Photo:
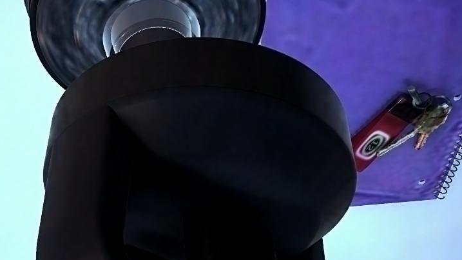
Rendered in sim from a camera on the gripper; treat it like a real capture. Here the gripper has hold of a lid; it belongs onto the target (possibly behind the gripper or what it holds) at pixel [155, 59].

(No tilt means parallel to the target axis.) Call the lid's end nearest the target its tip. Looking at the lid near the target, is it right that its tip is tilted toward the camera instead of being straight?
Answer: Yes

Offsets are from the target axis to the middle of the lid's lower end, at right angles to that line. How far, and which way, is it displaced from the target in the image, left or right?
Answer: 6.8 mm right

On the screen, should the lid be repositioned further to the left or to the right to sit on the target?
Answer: It should be repositioned further to the left.

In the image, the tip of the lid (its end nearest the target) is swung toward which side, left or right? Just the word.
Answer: right
